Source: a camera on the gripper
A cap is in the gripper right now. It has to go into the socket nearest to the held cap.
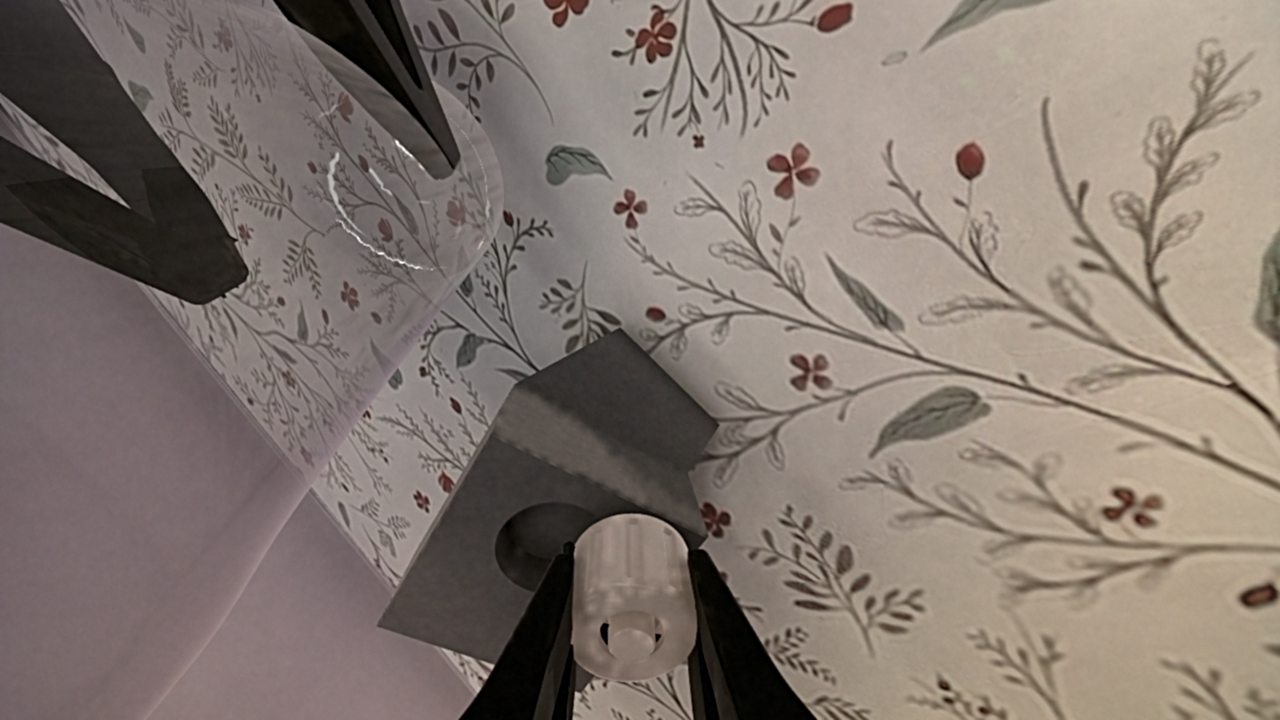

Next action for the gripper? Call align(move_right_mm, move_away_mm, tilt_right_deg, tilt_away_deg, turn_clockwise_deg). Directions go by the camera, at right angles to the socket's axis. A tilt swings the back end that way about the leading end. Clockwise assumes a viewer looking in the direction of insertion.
align(-18.4, 1.4, 3, 1, 0)

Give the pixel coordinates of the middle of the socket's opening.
[554, 550]

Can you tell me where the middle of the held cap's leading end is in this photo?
[630, 562]

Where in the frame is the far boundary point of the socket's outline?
[555, 594]

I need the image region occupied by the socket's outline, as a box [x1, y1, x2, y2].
[494, 502, 612, 594]

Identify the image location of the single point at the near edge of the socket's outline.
[553, 502]

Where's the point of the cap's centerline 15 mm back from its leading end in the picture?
[631, 618]

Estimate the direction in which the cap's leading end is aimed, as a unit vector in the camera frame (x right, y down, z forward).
[-0.04, -0.32, 0.95]

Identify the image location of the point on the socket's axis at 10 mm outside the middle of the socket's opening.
[550, 583]

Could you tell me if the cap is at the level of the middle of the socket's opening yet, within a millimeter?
no

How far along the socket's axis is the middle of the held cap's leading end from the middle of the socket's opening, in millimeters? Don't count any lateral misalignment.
6 mm

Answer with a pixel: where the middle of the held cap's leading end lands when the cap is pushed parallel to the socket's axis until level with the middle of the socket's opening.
[628, 543]

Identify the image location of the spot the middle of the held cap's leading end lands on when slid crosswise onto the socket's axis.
[552, 569]

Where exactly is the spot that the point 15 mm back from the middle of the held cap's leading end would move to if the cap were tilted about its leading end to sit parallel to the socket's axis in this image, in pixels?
[635, 619]

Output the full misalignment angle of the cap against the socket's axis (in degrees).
3
